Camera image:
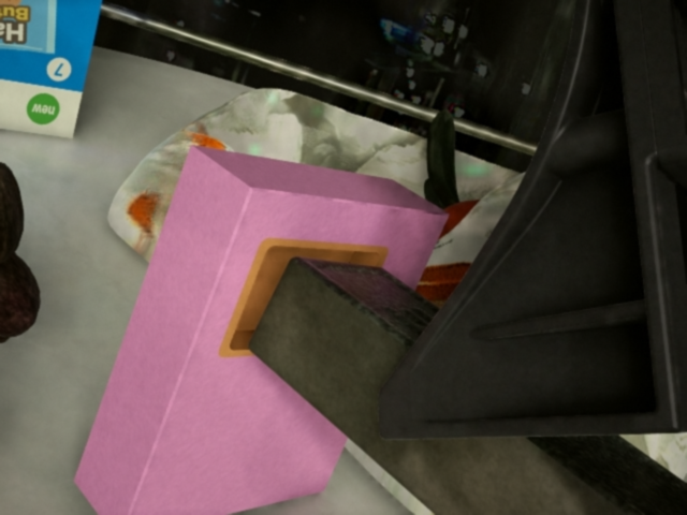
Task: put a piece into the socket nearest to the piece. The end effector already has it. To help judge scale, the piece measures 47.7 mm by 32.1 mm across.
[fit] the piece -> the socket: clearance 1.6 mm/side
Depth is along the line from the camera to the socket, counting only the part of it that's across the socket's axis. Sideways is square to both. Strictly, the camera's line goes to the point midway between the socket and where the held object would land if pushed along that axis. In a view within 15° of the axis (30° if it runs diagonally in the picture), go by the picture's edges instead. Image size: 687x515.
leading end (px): [315, 303]
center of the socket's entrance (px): [308, 299]
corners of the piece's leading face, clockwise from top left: [289, 253], [380, 265], [338, 346], [242, 347]
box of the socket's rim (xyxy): [227, 245, 381, 350]
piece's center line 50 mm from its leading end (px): [435, 397]
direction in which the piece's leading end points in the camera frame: [-0.68, -0.49, 0.54]
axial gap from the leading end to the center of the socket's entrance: 3 mm
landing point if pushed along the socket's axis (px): [309, 298]
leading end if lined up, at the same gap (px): [315, 304]
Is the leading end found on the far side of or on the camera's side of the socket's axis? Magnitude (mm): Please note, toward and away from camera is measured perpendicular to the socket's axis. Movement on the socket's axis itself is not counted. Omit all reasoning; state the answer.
0 mm
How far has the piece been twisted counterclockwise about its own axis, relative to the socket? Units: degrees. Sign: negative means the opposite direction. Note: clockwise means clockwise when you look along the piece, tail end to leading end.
-5
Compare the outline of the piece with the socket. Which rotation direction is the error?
Clockwise
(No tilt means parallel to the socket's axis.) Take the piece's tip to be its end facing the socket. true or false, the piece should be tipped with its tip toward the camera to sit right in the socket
false
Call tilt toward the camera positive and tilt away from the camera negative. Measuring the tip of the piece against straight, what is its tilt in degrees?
+4°
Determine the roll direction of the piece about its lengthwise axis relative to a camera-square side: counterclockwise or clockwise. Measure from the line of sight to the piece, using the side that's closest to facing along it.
counterclockwise
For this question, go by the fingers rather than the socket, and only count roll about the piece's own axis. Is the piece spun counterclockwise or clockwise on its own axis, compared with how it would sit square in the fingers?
counterclockwise
